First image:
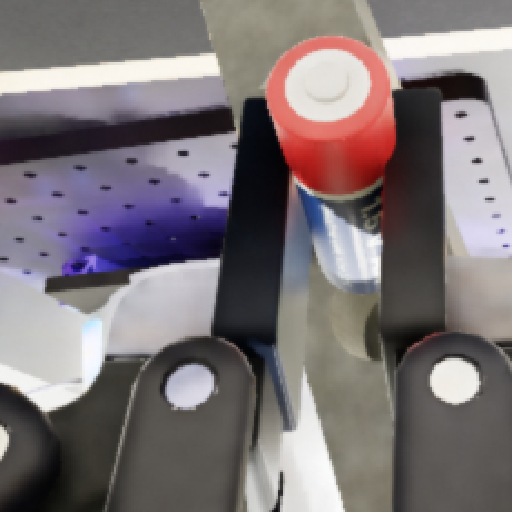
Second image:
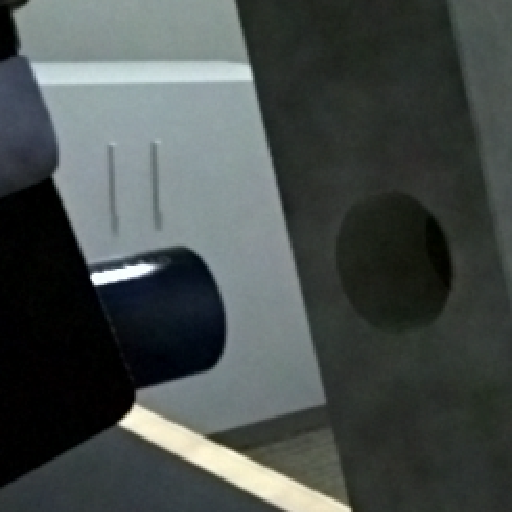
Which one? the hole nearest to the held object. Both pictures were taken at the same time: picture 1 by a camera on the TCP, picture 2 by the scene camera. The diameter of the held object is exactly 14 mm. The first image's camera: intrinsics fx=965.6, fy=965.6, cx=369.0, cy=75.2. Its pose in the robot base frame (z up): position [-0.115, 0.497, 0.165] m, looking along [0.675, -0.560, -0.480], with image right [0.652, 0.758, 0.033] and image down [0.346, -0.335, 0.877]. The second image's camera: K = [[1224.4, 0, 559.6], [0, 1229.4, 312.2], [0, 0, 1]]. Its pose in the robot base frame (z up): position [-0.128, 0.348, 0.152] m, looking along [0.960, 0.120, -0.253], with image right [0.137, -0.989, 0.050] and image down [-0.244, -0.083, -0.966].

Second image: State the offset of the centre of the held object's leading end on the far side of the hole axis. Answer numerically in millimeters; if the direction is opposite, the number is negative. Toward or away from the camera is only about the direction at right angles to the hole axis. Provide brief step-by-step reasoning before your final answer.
The second image: leading end at (197, 307), hole at (392, 263)
The first image: leading end at (363, 252), hole at (377, 308)
Let g be the gap along the axis, d the offset away from the second image's camera, and s the offset downward in the second image
s ≈ -0.7 mm
In the second image it looks 21.7 mm out along the axis: 0.64 g + 0.77 d = 21.7
In the first image it looks 7.0 mm out along the axis: 0.39 g - 0.43 d + 0.82 s = 7.0
Solving: g = 26.3 mm, d = 6.3 mm
Final answer: 6.3
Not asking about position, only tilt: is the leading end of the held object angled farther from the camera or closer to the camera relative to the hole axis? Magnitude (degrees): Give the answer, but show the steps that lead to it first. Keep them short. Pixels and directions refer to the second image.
If it were straight, the held object would be seen about 48° from end-on
It's seen about 63° from end-on
Its rear end leans 63 - 48 = 15° farther from the camera, so its leading end points closer to the camera
Final answer: 15° closer
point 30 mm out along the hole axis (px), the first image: (318, 260)
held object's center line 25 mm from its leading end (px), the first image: (348, 181)
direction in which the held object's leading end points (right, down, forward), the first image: [0.08, 0.53, 0.84]
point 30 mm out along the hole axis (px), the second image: (213, 309)
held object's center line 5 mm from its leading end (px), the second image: (154, 317)
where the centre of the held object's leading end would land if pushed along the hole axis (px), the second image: (353, 267)
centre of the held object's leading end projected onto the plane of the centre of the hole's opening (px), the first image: (410, 296)
